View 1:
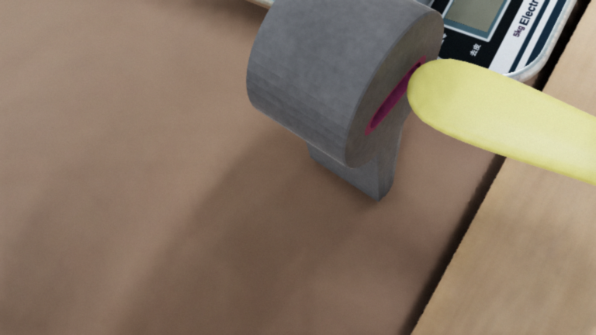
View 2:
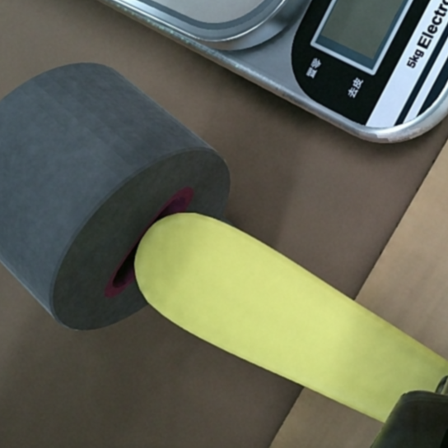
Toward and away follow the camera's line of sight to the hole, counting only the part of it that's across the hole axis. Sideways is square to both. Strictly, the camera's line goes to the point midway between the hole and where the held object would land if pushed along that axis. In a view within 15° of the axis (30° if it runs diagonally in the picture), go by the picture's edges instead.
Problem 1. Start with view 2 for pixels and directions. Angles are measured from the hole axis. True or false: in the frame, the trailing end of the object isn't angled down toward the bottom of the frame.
True
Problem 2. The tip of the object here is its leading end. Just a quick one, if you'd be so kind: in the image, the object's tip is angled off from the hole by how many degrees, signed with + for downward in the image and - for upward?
+12°
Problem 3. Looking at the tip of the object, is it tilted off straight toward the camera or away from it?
Toward
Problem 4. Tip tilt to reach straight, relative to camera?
3° away from the camera.
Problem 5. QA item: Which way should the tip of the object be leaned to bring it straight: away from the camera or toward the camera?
The tip should be leaned 3° away from the camera.
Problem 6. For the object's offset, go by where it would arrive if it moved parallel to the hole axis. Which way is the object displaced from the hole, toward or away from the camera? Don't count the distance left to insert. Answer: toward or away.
toward
